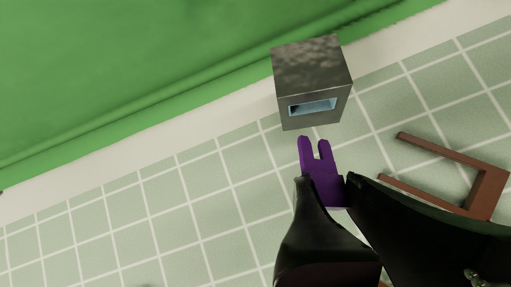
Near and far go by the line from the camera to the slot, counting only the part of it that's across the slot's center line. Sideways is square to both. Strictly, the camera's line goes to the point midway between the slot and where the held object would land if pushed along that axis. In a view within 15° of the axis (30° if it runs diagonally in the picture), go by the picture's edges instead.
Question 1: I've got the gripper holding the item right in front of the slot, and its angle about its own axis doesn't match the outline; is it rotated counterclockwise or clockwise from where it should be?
It's rotated 35° clockwise from where it should be.
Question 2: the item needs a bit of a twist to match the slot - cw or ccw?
ccw
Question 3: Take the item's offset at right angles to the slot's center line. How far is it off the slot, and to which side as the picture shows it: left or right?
3 mm to the left
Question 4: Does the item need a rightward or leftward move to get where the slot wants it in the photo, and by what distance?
Rightward, 3 mm
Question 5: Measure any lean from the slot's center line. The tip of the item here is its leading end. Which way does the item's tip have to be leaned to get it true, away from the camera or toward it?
Toward
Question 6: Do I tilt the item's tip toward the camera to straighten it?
Yes.
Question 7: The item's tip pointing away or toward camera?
away
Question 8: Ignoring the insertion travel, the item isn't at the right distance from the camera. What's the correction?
Bring it closer to the camera.
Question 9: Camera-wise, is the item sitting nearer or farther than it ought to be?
farther
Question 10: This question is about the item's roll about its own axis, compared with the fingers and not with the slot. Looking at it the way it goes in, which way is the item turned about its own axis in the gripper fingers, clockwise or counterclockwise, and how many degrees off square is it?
21° clockwise
